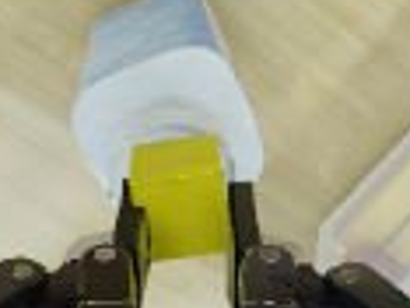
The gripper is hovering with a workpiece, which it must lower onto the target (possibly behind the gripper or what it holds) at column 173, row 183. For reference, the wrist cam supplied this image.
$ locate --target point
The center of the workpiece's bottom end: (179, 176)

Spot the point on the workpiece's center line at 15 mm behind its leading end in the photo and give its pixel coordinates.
(181, 200)

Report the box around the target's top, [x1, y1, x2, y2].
[109, 125, 236, 237]

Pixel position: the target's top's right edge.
(237, 179)

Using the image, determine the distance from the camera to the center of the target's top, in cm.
21.2 cm

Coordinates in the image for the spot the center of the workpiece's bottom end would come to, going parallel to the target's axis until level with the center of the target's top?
(178, 171)

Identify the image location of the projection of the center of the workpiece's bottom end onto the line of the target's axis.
(173, 188)

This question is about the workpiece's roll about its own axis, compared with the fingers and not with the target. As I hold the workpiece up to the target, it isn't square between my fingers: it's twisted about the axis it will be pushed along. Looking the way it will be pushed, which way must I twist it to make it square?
Clockwise

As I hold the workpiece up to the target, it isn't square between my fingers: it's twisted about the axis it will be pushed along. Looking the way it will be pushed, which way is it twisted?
Counterclockwise

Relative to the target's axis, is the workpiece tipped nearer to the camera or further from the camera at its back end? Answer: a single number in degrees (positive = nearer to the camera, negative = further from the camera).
1

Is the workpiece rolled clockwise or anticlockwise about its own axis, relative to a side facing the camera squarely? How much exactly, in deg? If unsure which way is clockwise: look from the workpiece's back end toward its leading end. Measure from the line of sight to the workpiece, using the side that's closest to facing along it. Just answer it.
4 degrees anticlockwise

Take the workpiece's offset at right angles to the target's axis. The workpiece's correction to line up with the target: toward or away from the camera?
Away

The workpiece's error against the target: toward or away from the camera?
Toward
